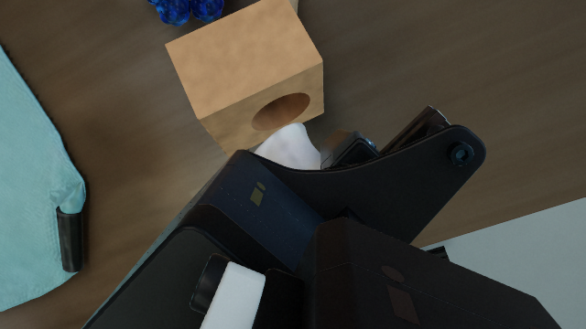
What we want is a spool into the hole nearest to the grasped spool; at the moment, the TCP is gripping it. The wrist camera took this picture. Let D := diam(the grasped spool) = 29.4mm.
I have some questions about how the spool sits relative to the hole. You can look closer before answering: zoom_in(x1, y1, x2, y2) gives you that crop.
zoom_in(140, 10, 370, 240)
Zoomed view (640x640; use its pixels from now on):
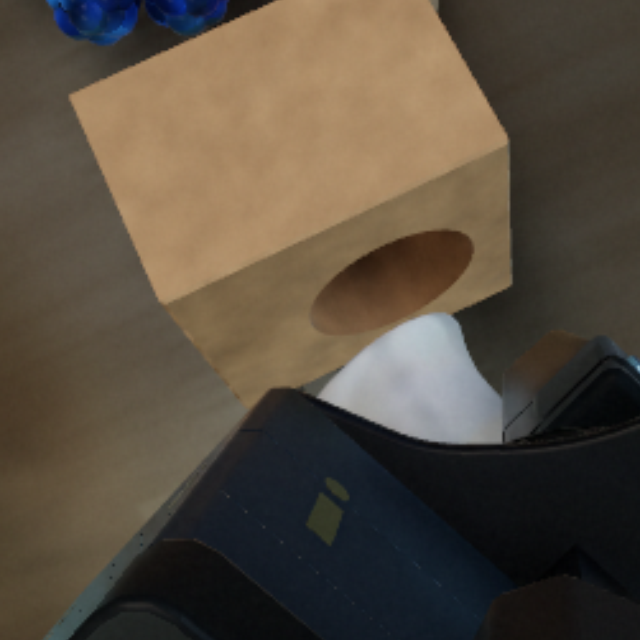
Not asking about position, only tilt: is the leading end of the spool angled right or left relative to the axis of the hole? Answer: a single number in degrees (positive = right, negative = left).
-14
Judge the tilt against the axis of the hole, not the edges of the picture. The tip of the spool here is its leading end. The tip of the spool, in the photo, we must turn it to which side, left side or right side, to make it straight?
right
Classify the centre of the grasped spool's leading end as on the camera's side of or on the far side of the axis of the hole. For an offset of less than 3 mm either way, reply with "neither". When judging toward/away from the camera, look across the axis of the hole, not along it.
Camera's side
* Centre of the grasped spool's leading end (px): (377, 383)
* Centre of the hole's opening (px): (392, 285)
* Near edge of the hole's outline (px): (376, 248)
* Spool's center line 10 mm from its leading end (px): (420, 433)
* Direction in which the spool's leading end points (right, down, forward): [-0.63, -0.72, 0.28]
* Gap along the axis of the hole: 20.8 mm
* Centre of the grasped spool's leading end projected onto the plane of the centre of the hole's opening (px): (320, 268)
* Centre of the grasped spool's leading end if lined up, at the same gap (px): (446, 390)
